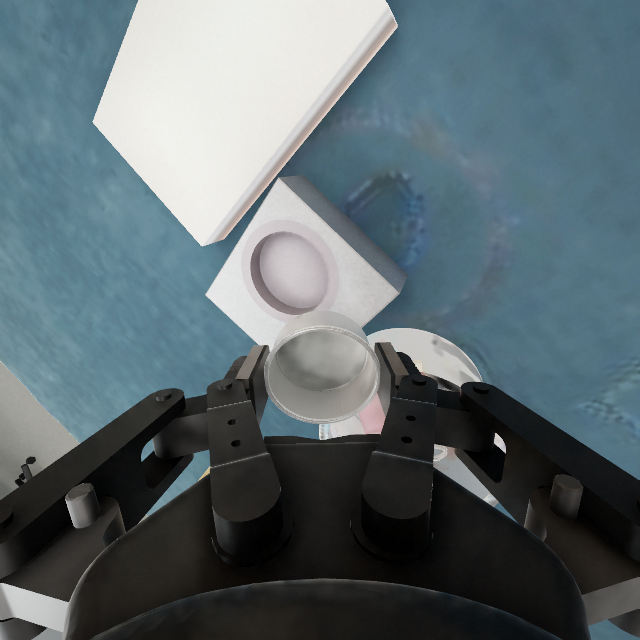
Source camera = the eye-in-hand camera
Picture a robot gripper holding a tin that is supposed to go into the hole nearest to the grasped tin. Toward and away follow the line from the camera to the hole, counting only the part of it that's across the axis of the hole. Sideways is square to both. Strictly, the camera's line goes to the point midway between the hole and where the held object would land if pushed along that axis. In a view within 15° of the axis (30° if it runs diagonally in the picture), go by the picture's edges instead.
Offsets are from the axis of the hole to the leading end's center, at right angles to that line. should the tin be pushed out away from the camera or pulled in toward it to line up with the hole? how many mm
pushed out away from the camera, 3.9 mm

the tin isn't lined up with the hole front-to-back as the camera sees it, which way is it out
forward, toward the camera

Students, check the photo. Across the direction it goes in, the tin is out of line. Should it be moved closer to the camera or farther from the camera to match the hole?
Farther

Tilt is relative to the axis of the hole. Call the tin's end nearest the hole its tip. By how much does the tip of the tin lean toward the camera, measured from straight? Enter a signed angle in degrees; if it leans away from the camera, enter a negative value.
-15°

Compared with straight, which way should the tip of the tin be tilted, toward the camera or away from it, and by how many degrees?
Toward the camera, 15°

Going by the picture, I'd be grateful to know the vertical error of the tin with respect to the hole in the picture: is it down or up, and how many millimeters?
Down, 42.0 mm

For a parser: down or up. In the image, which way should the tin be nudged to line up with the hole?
up

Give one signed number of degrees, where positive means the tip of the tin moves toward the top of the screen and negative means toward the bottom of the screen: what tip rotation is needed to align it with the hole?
-15

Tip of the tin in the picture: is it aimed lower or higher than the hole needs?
higher

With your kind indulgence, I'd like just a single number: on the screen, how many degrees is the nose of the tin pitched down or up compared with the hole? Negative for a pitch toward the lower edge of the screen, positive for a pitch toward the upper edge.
+15°
